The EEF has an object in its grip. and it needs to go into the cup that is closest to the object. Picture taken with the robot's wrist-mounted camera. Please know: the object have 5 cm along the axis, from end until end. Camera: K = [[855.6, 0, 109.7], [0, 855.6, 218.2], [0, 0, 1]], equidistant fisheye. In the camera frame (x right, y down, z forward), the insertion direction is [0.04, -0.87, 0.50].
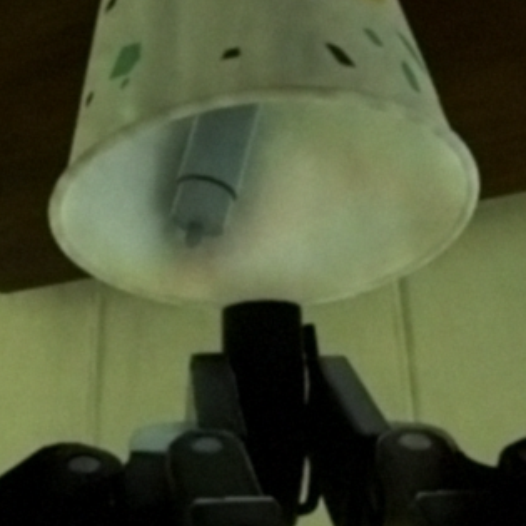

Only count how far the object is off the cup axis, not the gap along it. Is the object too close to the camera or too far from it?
Too far
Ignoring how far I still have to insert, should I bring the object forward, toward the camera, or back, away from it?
I should bring it forward.
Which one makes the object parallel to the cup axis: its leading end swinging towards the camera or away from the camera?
Away
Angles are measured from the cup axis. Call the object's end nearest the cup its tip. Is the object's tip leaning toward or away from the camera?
It's leaning toward the camera.
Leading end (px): (261, 310)
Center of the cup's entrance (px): (263, 224)
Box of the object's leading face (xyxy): [220, 299, 301, 321]
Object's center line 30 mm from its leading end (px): (265, 454)
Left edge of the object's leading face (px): (220, 312)
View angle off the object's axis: 75°
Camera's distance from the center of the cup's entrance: 17.8 cm
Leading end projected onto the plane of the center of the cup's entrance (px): (258, 245)
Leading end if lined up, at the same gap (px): (267, 291)
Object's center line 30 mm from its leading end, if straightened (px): (265, 450)
